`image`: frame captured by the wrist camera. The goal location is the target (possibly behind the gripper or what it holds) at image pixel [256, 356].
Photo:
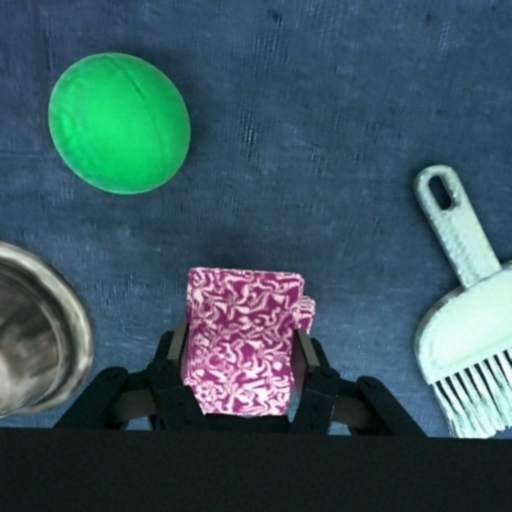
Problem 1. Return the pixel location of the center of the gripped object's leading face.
(240, 342)

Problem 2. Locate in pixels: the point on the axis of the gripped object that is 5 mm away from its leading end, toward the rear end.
(240, 347)

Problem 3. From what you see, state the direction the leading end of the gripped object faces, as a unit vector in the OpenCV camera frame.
[-0.08, -0.29, 0.95]

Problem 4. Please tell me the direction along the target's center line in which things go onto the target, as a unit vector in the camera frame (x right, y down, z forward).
[0.03, -0.30, 0.95]

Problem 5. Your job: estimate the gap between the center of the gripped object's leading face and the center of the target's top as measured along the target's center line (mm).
28.6 mm

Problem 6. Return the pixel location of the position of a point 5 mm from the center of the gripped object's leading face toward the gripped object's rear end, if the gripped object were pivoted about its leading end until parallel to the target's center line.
(239, 347)

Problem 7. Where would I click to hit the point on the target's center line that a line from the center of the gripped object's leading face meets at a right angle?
(254, 384)

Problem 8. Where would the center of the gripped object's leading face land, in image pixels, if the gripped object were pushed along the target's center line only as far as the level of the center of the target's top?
(243, 319)

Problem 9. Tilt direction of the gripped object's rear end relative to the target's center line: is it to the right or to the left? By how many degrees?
Right, 6 degrees

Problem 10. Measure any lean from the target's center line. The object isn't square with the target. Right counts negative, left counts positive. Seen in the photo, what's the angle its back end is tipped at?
-6°

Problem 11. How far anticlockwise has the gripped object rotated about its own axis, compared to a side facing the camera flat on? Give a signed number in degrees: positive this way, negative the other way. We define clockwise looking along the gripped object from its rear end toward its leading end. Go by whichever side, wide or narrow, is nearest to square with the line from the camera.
-8

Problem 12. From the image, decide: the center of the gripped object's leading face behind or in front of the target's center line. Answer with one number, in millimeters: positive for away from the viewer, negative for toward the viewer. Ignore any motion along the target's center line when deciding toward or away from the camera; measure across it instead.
-27.2

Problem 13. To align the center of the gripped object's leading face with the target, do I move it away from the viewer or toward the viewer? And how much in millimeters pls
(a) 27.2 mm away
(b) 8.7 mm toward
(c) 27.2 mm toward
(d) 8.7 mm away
a

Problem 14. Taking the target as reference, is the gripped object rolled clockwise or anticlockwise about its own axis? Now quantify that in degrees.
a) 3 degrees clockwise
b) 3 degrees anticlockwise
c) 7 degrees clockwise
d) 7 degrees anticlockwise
d

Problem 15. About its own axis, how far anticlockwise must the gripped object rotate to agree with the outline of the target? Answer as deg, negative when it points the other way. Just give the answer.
-7
